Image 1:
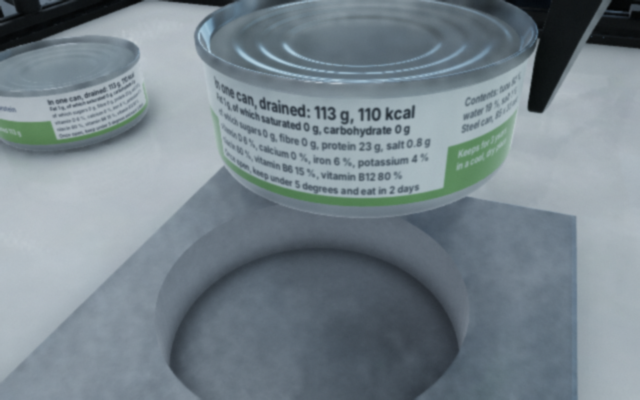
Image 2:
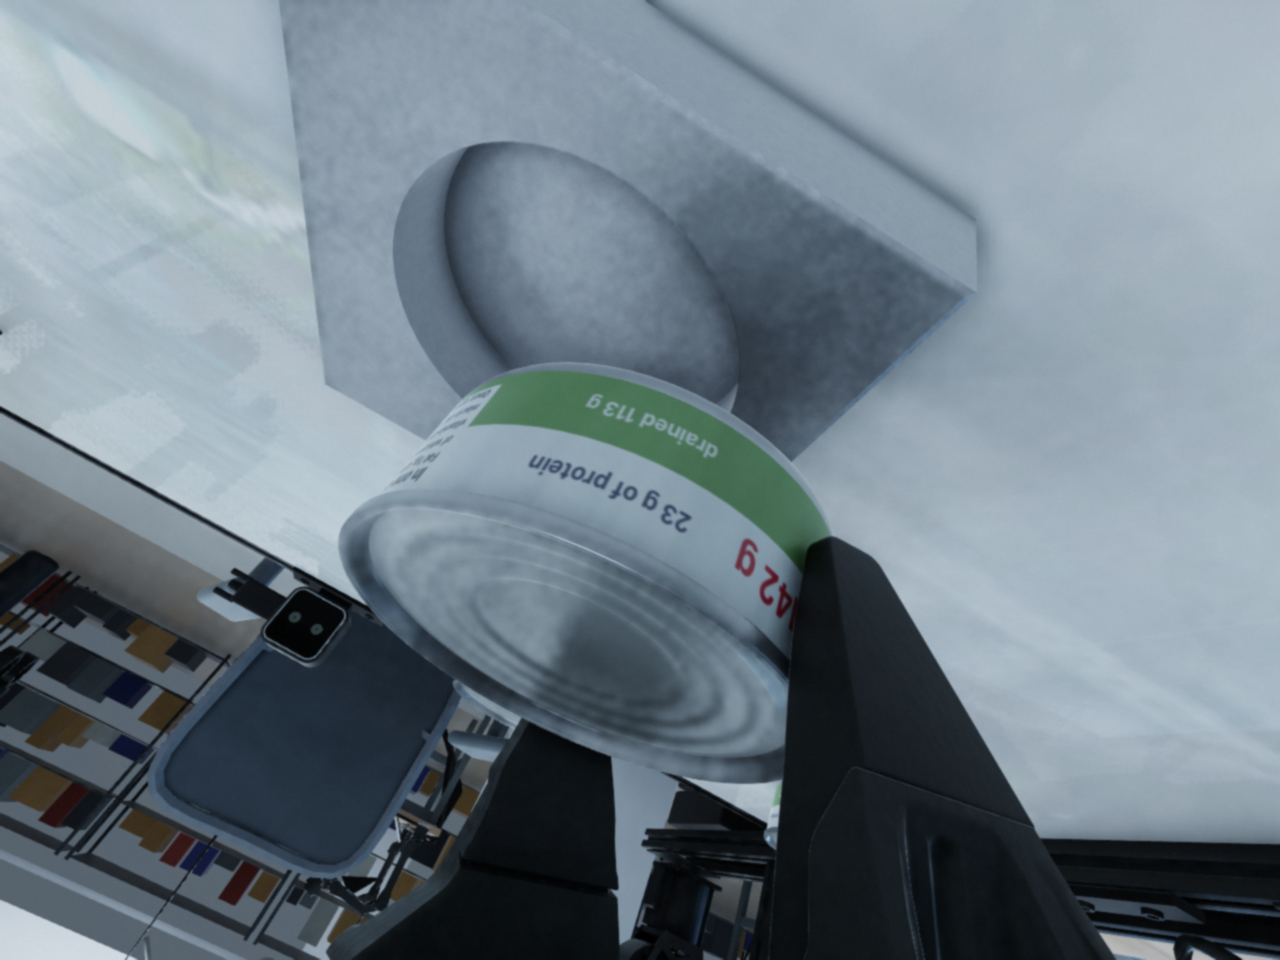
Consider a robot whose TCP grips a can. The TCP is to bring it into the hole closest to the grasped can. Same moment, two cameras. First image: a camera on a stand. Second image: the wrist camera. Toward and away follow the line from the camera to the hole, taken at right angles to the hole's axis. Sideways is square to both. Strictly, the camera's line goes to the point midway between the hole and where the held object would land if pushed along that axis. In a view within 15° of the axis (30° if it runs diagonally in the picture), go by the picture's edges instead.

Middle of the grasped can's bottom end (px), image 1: [360, 140]
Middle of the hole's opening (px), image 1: [311, 288]
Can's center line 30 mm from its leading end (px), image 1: [361, 39]
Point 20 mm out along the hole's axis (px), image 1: [308, 231]
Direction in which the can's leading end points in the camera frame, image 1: [0.03, 0.82, 0.57]
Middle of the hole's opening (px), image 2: [558, 345]
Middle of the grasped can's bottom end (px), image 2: [633, 519]
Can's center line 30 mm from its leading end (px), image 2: [574, 645]
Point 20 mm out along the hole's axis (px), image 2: [516, 398]
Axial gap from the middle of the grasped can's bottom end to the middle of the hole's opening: 30 mm
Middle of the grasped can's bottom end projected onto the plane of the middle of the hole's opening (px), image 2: [678, 426]
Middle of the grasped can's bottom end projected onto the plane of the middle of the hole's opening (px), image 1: [359, 221]
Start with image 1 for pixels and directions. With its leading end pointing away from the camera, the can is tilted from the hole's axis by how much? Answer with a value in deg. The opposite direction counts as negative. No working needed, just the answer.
0
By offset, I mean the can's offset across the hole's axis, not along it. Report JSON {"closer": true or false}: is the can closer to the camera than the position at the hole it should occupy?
{"closer": false}
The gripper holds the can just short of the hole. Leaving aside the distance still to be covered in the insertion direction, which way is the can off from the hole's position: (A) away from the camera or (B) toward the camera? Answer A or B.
A
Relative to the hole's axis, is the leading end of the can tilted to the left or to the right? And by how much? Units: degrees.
0 degrees
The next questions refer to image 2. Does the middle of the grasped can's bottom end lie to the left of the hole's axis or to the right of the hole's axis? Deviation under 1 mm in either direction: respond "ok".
Right
